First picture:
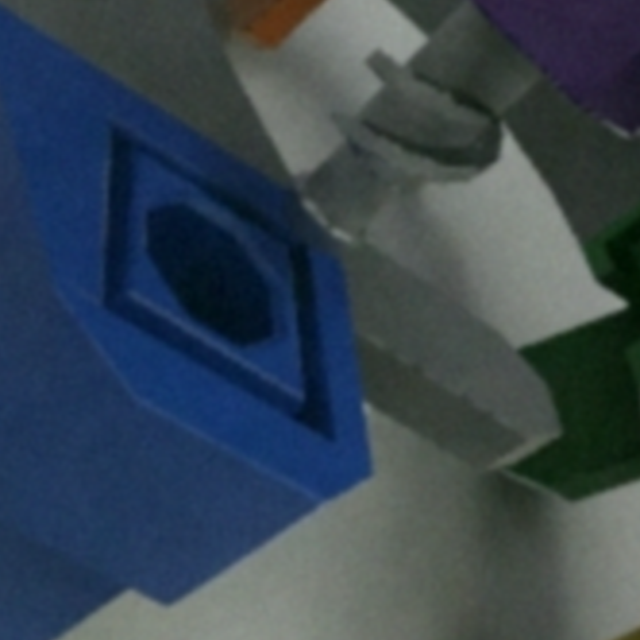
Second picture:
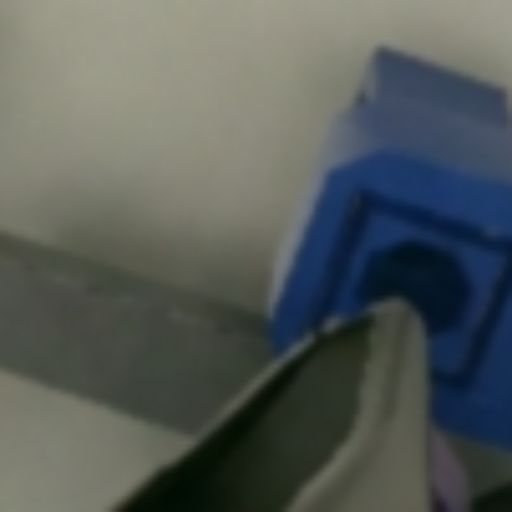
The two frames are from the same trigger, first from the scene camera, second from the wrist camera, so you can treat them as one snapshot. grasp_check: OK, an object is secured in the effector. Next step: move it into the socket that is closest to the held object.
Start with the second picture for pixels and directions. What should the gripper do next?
Swing the object's tail end 4° to the near side, pivoting on its leading end. Move the object 7.6 mm right and 3.2 mm to the near side. Then guide it straight in.
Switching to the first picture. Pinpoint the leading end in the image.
[306, 230]
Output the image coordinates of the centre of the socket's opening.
[216, 266]
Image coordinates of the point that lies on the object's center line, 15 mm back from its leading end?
[445, 95]
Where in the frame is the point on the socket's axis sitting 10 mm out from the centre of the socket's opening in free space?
[311, 184]
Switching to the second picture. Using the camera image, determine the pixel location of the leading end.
[343, 334]
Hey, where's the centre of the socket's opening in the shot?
[413, 295]
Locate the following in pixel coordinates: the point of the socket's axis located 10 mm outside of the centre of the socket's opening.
[413, 339]
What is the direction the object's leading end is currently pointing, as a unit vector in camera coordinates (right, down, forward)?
[0.01, -0.44, 0.90]
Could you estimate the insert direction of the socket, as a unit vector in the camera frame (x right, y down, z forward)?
[0.02, -0.37, 0.93]
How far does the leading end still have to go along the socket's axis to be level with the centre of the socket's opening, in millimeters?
3.4 mm
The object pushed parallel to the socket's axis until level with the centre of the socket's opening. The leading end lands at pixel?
[344, 319]
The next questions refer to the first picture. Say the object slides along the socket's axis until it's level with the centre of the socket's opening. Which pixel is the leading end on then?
[275, 255]
